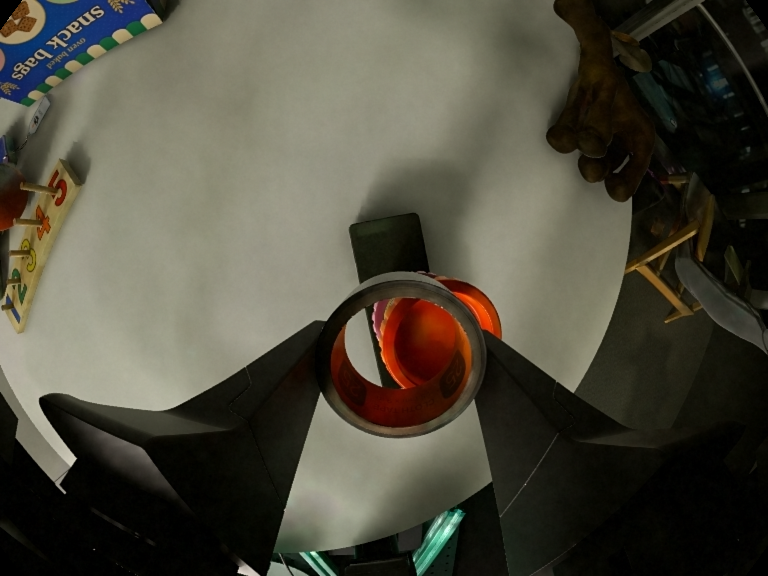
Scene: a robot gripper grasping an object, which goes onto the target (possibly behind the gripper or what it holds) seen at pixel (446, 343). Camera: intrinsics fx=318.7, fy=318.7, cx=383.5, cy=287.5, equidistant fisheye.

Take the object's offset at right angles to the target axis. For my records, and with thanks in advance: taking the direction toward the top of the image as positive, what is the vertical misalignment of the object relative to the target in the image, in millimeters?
+5.8 mm
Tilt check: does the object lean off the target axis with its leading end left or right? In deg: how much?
Right, 7.1°
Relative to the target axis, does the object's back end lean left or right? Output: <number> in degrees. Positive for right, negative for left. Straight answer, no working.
-7.1
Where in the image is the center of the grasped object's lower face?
[400, 339]
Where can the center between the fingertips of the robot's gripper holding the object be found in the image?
[396, 339]
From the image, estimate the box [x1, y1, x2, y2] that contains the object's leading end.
[332, 271, 467, 399]
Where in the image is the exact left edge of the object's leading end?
[331, 338]
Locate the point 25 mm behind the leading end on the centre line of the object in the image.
[402, 367]
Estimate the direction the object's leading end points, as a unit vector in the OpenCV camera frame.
[0.02, -0.14, 0.99]
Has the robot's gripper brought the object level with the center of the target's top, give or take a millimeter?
No
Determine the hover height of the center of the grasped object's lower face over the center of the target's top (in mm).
12.6 mm
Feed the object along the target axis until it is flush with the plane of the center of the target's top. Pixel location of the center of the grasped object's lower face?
[395, 330]
